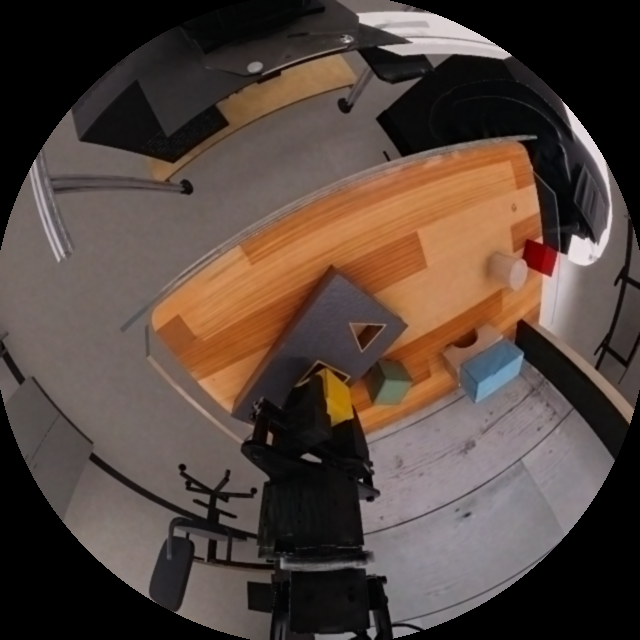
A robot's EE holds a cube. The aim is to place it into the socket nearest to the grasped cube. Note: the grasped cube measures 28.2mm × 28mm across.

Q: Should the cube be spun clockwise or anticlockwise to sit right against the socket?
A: anticlockwise
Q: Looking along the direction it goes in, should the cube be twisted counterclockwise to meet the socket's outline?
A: Yes.
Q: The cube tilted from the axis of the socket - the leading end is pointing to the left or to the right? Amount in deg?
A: 5° right
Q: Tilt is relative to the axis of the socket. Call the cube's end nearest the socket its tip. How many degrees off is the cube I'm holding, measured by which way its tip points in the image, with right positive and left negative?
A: 5°
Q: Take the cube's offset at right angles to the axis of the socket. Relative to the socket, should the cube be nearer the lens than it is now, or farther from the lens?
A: Farther
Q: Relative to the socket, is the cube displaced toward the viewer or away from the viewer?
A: Toward the viewer
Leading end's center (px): (322,386)
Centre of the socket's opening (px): (322,382)
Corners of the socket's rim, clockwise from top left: (318,362), (348,377), (326,399), (296,386)
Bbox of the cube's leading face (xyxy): [296, 366, 349, 403]
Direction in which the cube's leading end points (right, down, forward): [-0.03, -0.46, 0.89]
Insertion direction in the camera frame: [-0.11, -0.45, 0.88]
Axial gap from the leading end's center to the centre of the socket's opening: 0.008 m
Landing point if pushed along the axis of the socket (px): (321,379)
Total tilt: 5°
